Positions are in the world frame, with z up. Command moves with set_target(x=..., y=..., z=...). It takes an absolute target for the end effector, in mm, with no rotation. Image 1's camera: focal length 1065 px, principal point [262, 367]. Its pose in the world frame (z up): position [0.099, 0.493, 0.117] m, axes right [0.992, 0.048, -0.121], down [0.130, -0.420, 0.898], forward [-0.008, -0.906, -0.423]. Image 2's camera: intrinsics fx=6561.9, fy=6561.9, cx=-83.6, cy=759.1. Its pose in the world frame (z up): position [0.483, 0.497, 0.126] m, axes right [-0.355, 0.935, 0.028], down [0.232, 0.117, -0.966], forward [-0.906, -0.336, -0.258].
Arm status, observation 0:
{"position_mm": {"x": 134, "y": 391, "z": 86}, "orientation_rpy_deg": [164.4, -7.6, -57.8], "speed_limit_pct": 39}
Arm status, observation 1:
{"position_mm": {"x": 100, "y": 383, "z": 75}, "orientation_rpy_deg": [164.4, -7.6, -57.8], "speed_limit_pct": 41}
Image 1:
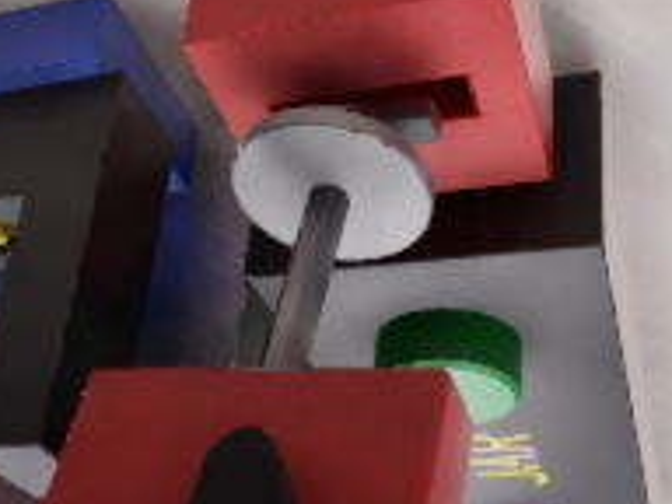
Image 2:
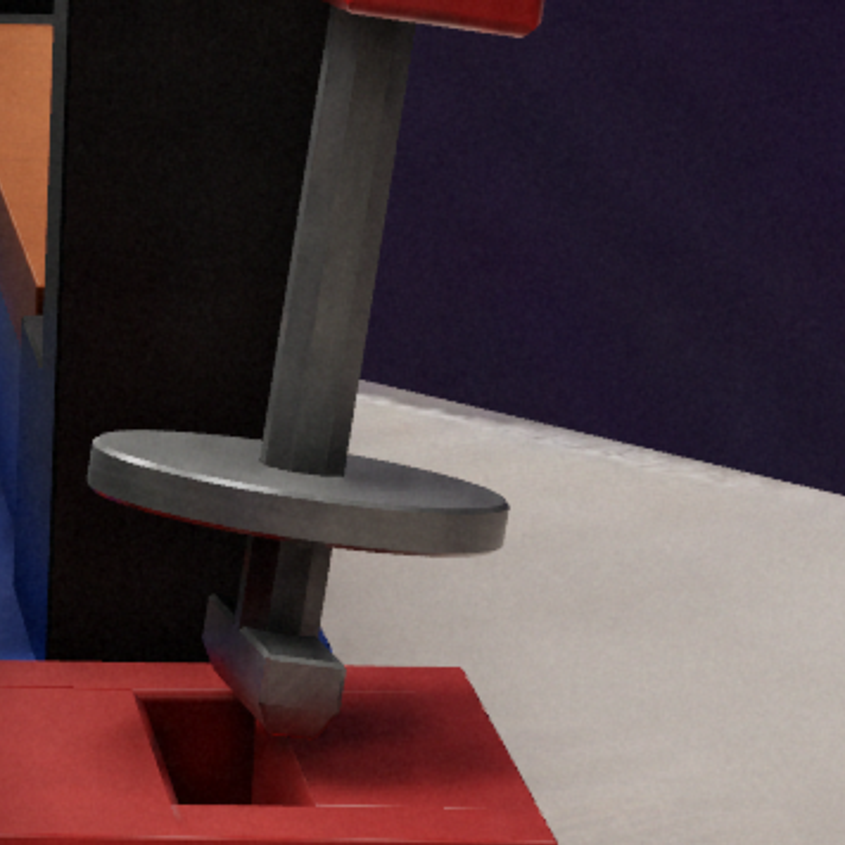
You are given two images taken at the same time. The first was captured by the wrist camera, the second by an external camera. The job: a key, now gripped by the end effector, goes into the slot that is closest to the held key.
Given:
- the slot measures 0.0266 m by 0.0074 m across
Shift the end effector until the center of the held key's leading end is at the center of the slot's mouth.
set_target(x=103, y=381, z=73)
